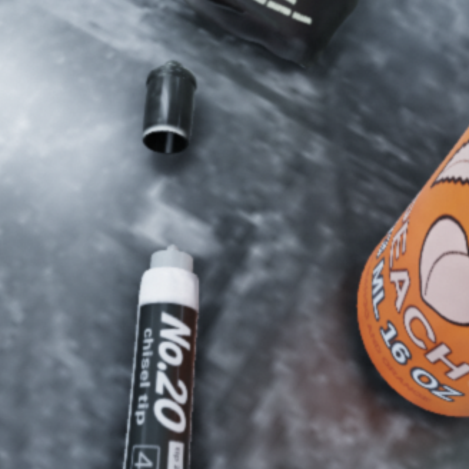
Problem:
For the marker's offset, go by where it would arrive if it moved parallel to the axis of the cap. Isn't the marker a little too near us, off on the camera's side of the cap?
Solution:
No
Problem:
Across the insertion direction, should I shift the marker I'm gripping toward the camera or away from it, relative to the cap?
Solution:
I should shift it toward the camera.
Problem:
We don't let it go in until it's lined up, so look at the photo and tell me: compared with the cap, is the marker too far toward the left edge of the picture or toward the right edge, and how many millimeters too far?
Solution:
Toward the right edge, 5.3 mm
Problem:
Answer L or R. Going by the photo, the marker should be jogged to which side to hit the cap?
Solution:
L
